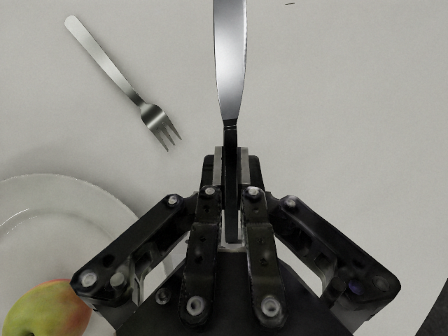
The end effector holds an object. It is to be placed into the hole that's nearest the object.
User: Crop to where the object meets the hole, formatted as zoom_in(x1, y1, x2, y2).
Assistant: zoom_in(200, 160, 300, 260)
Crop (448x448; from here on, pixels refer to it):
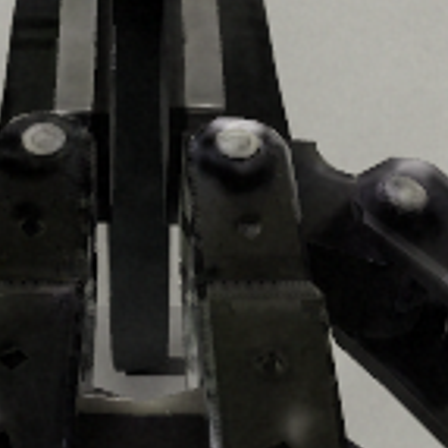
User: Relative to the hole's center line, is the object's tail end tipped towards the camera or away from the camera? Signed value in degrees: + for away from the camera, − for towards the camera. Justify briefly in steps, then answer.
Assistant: If it were straight, the object would be seen about 49° from end-on
It's seen about 39° from end-on
Its tail end leans 49 - 39 = 10° towards the camera, so its leading end points away from the camera
Final answer: -10
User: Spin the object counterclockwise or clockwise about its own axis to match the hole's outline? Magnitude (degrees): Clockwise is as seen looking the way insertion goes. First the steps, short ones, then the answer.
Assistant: Across its leading end, its midline runs from (112, 367) to (166, 358)
Matched to the hole, that would run from (111, 362) to (167, 362)
So it's rolled about 12° counterclockwise
Final answer: Clockwise, 12°
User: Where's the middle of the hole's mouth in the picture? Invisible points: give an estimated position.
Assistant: (159, 366)
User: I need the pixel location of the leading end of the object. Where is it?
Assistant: (139, 362)
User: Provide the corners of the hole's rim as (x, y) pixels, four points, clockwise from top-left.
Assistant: (126, 357), (192, 357), (193, 376), (125, 376)
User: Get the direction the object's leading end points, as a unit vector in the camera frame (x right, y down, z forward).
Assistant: [0.03, 0.82, 0.57]
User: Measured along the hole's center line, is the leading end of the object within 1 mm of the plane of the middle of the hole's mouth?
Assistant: Yes
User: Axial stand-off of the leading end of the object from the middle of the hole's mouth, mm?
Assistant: 0.5 mm
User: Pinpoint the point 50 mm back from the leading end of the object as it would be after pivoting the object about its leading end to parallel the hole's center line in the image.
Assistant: (137, 141)
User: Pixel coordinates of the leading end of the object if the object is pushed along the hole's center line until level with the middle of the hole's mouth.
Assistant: (139, 364)
